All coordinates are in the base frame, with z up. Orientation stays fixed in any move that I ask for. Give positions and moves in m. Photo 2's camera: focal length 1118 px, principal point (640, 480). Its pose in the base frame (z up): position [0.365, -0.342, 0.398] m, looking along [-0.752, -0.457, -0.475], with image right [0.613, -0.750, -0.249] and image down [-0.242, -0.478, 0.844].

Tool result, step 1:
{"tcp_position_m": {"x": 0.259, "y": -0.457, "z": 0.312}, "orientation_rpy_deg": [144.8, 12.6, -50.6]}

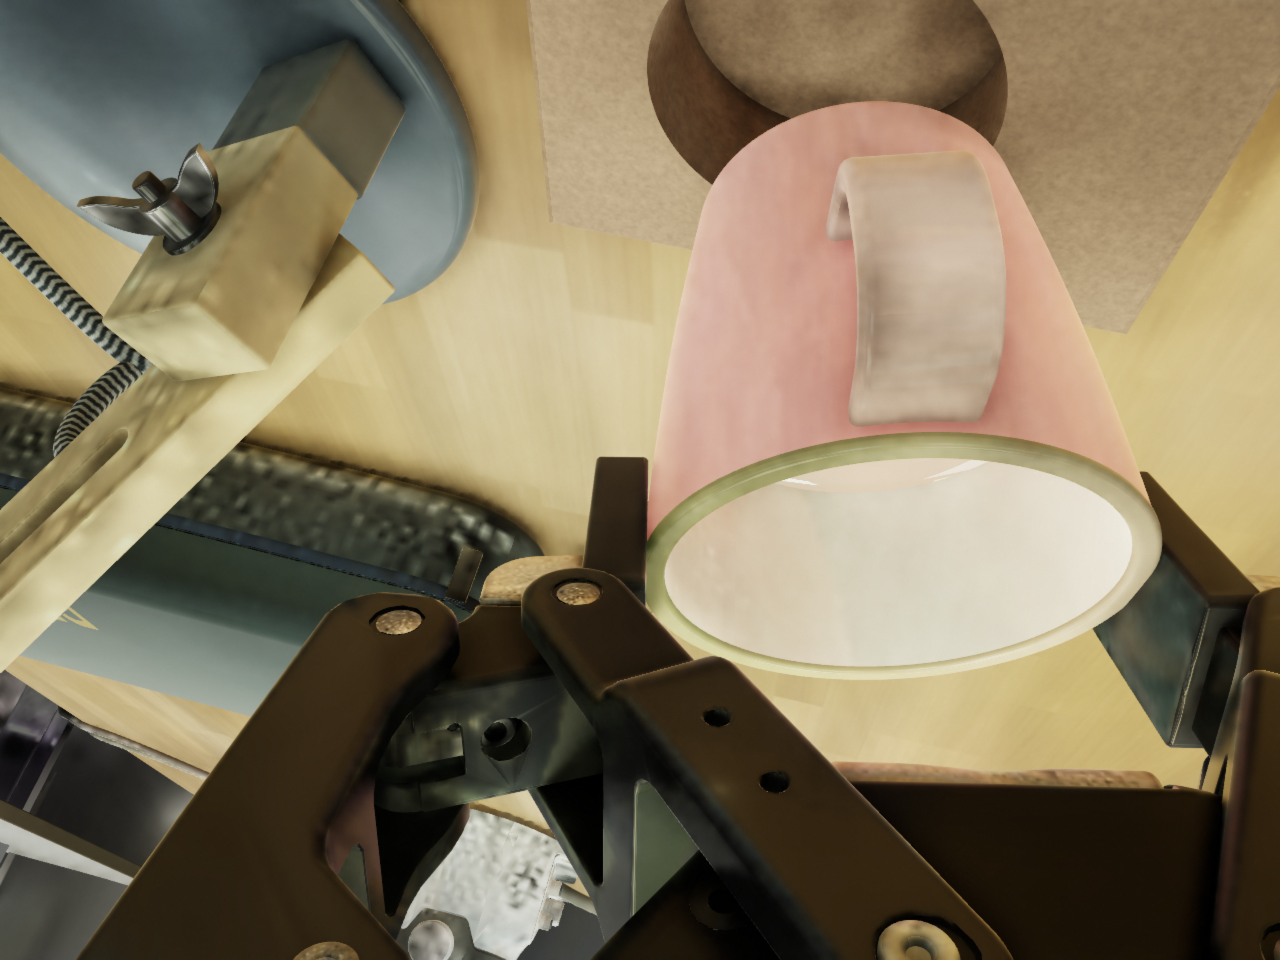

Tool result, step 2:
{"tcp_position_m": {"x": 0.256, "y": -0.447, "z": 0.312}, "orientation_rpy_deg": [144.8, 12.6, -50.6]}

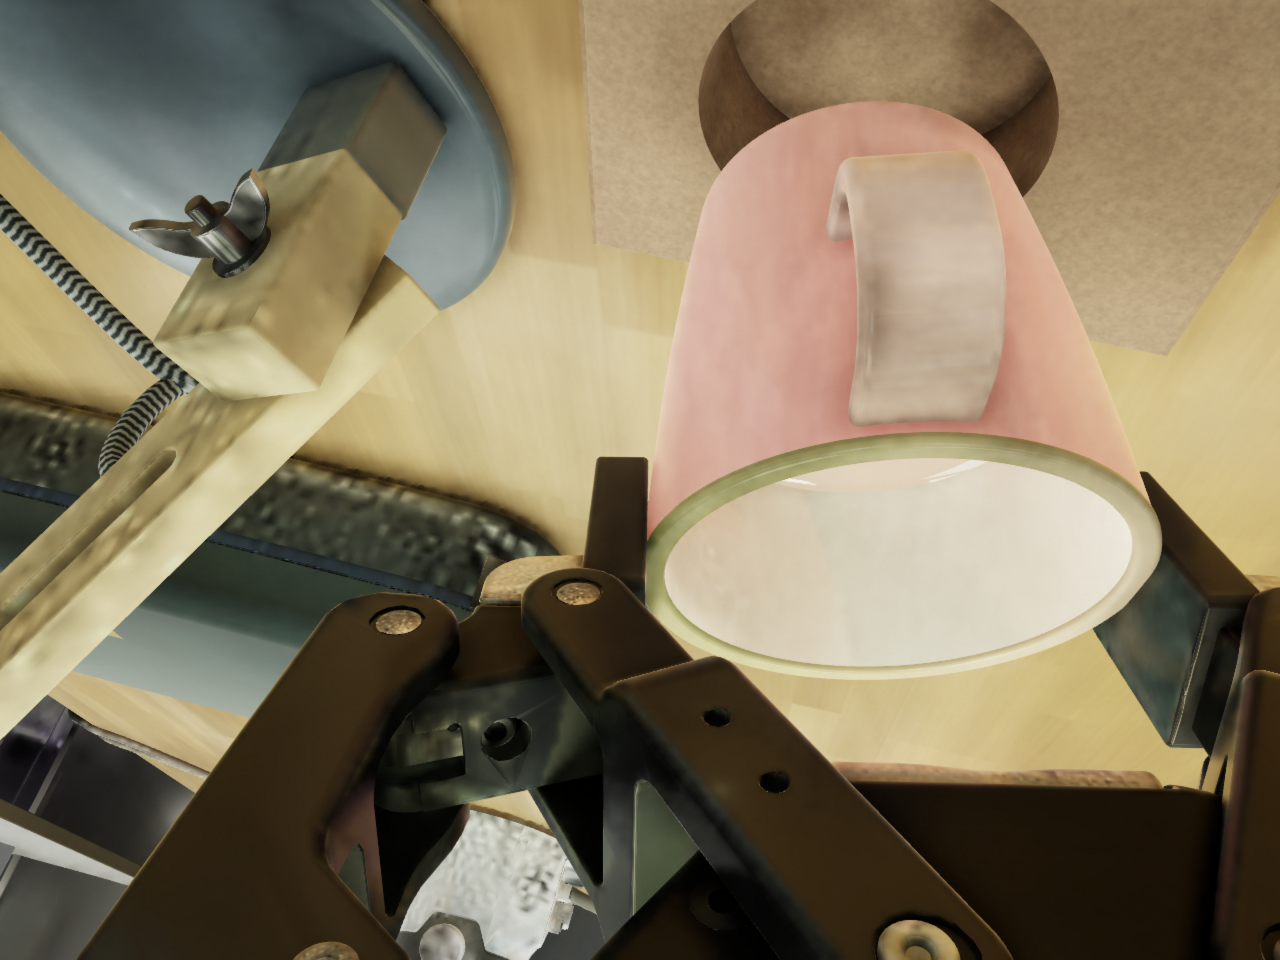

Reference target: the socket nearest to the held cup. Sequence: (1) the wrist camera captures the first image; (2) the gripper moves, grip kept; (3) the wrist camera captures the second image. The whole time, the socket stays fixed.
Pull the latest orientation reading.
[144.8, 12.6, -50.6]

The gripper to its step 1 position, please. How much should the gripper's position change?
{"x": 0.003, "y": -0.010, "z": 0.000}

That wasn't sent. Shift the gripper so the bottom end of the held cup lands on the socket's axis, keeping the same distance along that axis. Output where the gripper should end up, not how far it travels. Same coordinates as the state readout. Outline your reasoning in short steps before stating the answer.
Now at {"x": 0.256, "y": -0.447, "z": 0.312}
Move by {"x": 0.000, "y": 0.001, "z": 0.000}
x: 0.256 + 0.000 = 0.256
y: -0.447 + 0.001 = -0.446
z: 0.312 + 0.000 = 0.312
=> {"x": 0.256, "y": -0.446, "z": 0.312}
